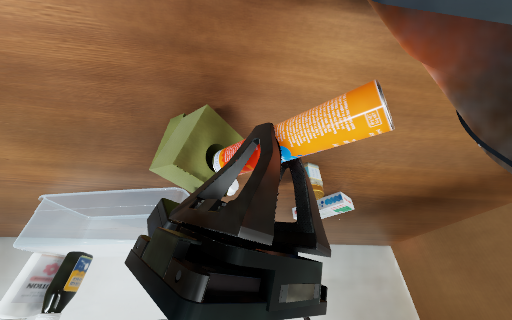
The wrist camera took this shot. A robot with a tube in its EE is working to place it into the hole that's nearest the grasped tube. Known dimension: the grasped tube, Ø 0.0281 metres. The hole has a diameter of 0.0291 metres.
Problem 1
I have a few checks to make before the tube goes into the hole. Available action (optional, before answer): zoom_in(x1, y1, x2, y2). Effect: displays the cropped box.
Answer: zoom_in(160, 100, 340, 280)
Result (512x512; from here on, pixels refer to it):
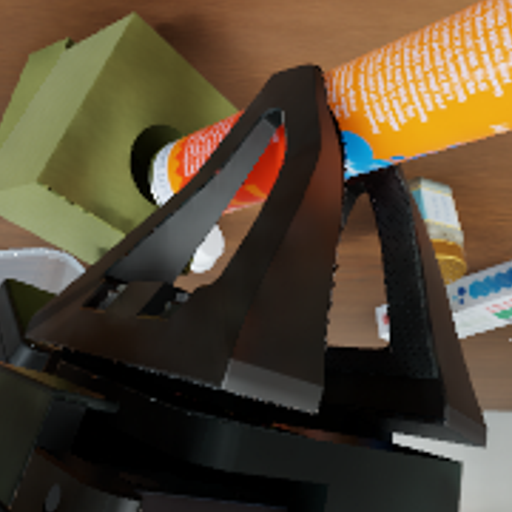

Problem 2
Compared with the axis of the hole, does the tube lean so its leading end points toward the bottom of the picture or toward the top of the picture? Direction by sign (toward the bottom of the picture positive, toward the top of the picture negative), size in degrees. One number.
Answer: +7

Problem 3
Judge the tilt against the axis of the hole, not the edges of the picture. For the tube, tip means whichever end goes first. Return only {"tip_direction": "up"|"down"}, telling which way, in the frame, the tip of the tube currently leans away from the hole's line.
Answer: {"tip_direction": "down"}

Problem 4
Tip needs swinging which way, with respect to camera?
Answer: Away from the camera.

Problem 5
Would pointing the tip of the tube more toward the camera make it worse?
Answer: Yes
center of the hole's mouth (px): (165, 165)
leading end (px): (183, 182)
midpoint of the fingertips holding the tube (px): (321, 117)
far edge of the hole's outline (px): (197, 160)
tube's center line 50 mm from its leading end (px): (297, 140)
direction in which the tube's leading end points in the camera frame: [-0.74, 0.25, 0.62]
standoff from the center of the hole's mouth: 7 mm
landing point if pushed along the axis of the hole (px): (170, 185)
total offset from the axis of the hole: 7 mm
